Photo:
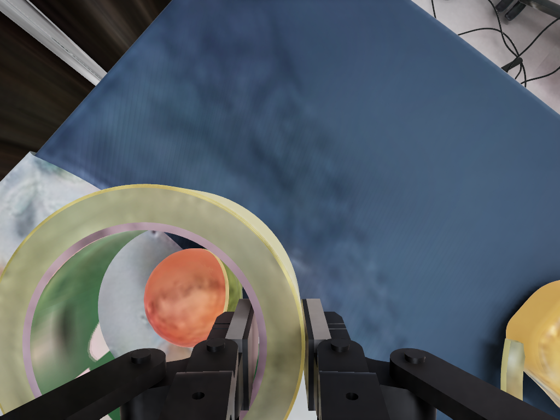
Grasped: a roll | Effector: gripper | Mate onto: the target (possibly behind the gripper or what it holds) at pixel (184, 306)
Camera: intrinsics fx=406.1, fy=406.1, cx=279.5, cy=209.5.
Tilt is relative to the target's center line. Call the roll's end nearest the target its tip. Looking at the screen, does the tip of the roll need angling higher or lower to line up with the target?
Lower
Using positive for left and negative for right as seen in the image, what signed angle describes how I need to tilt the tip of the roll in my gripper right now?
3°
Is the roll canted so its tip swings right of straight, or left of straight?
Right
